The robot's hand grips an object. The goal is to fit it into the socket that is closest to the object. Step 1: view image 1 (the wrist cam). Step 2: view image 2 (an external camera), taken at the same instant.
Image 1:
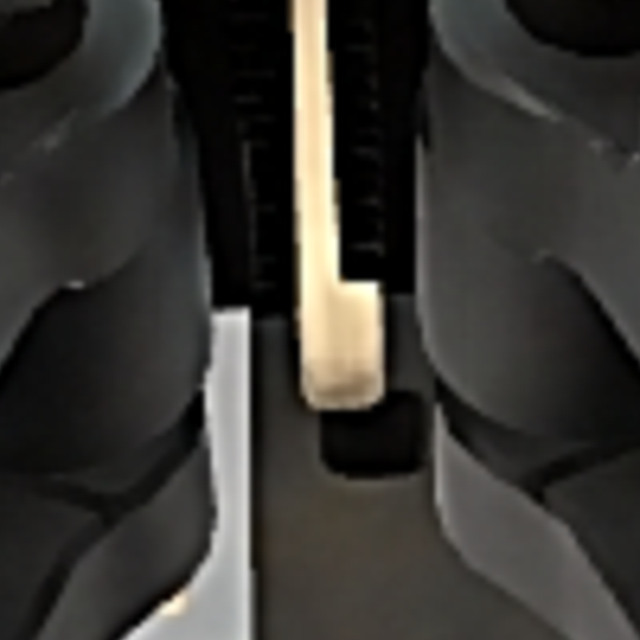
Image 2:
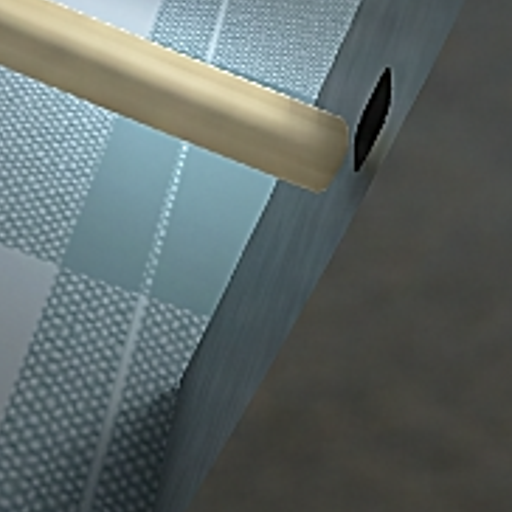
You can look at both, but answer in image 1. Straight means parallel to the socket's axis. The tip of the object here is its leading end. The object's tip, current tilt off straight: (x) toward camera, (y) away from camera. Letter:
y
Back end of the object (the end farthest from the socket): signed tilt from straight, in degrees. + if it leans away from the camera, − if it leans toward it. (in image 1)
-3.5°
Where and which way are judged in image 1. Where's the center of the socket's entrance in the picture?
(375, 432)
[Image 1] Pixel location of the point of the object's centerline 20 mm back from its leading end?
(334, 204)
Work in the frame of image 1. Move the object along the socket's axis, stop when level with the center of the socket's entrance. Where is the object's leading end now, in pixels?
(343, 396)
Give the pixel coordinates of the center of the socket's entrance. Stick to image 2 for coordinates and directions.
(372, 119)
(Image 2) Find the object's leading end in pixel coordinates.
(336, 157)
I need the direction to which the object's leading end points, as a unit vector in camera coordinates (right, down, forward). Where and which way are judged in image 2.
[0.92, 0.38, 0.07]
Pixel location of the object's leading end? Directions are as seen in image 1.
(343, 380)
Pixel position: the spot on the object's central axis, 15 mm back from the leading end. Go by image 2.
(169, 91)
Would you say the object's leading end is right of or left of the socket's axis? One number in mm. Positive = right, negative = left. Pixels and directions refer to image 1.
-2.2
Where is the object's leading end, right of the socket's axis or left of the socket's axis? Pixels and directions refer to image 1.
left
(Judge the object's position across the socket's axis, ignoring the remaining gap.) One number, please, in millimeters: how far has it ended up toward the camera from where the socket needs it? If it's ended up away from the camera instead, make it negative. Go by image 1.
-3.3 mm
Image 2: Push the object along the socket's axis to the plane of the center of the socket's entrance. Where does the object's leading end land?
(356, 164)
